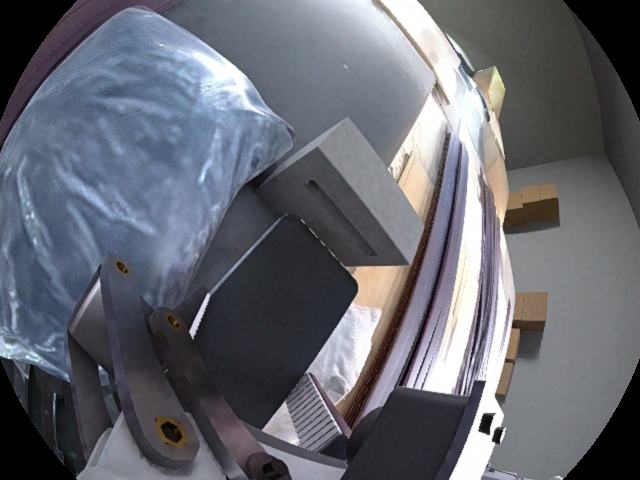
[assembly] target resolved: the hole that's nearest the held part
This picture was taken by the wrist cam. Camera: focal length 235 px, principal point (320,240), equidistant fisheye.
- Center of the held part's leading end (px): (326,250)
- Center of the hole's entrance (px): (343,222)
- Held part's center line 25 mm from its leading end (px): (305,278)
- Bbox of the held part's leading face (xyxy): [290, 212, 360, 283]
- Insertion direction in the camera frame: [0.49, -0.75, 0.45]
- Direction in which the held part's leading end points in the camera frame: [0.54, -0.67, 0.51]
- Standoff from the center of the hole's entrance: 24.0 mm
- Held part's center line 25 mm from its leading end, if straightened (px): (307,280)

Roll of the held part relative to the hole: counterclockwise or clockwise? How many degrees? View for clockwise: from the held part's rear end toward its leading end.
6.5 degrees counterclockwise

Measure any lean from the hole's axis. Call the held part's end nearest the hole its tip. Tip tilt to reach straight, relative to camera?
4.2° toward the camera.

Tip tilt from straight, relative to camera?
4.2° away from the camera.

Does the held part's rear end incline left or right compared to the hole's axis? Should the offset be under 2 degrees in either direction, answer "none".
Left

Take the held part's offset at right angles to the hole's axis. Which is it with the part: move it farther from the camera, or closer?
Move it closer to the camera, 4.3 mm.

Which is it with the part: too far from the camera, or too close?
Too far from the camera, 4.3 mm.
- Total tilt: 6.2 degrees
